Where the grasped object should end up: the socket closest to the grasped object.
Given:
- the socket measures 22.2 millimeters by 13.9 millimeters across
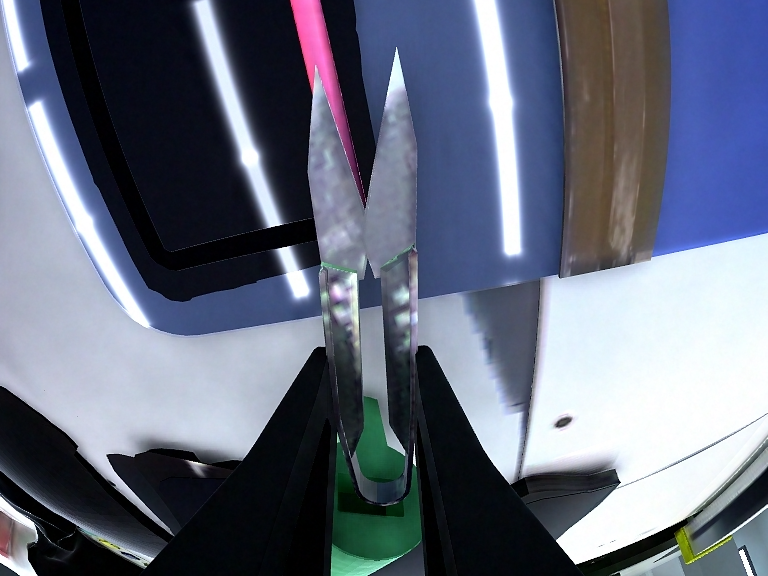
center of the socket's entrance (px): [371, 495]
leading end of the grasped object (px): [383, 495]
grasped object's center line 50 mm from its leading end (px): [375, 353]
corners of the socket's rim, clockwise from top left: [338, 472], [401, 480], [404, 517], [337, 511]
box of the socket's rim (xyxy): [337, 472, 404, 517]
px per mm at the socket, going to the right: 3.0
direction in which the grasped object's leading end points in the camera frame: [0.03, 0.93, 0.37]
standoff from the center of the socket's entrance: 12 mm
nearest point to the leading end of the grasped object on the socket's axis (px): [383, 481]
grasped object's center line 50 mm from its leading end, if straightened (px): [471, 396]
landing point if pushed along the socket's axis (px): [370, 509]
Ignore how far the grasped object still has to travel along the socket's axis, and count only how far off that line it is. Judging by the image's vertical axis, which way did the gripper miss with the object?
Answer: Down
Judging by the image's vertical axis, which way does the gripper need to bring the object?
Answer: Up
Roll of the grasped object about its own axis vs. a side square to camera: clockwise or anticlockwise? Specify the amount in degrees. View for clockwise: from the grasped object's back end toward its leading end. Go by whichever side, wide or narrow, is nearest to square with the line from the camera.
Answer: clockwise, 2 deg
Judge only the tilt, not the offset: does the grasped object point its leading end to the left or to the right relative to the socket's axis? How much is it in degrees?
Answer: right, 22 deg
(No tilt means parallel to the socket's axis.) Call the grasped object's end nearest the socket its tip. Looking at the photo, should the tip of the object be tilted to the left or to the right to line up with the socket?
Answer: To the left.
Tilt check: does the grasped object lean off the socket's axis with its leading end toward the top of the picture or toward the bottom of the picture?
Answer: down
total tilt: 26 deg
